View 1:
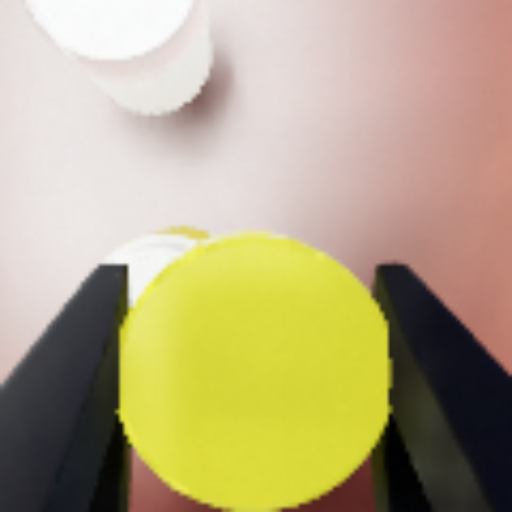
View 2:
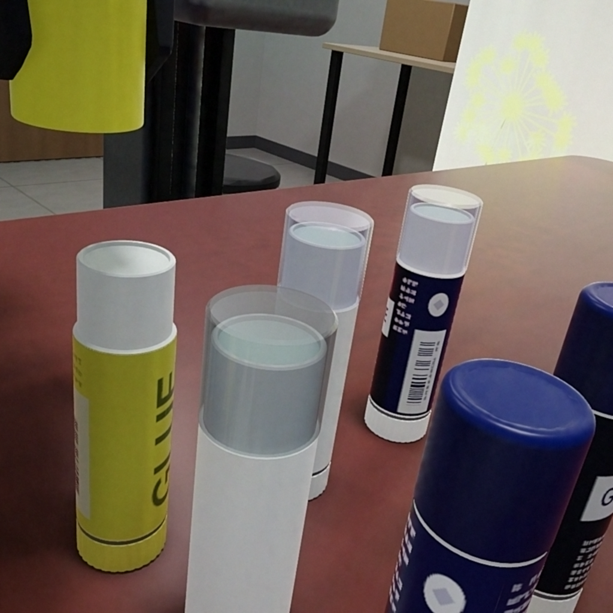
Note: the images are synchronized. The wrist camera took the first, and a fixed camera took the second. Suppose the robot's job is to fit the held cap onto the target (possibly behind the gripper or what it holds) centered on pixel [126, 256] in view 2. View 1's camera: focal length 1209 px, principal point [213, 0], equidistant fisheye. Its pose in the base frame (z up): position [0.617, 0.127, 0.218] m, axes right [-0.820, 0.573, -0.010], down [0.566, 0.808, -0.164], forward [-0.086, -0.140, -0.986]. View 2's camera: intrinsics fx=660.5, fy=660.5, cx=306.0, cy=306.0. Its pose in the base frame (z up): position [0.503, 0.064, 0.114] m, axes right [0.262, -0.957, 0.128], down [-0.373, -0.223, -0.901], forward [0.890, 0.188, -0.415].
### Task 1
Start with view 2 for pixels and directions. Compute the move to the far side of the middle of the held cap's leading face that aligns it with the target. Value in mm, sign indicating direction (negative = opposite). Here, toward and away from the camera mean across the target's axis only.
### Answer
6.3
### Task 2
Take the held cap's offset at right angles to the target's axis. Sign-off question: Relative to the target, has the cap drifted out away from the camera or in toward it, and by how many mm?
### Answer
In toward the camera, 6.3 mm
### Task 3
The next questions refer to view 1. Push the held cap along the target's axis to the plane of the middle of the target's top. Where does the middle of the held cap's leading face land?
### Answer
[244, 316]
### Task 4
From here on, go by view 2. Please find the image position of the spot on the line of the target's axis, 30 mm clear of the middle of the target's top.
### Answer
[129, 126]
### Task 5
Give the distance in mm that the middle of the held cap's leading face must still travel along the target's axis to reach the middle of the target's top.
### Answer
32.0 mm
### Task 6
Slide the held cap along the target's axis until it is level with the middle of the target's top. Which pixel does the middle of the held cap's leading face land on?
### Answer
[81, 266]
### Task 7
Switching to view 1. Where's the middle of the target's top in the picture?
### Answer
[157, 328]
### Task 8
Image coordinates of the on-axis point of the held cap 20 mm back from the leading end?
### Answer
[253, 369]
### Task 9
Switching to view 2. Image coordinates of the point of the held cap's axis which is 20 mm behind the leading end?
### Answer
[77, 11]
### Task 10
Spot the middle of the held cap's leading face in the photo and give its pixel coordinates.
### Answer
[79, 118]
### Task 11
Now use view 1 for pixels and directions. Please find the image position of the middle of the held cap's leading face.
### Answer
[249, 345]
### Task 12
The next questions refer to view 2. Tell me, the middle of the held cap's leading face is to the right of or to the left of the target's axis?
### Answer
Left
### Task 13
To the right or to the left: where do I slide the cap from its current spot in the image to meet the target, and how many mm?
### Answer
To the right, 9.9 mm
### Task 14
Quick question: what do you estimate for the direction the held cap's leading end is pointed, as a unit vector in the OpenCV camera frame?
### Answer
[-0.13, 0.90, 0.42]
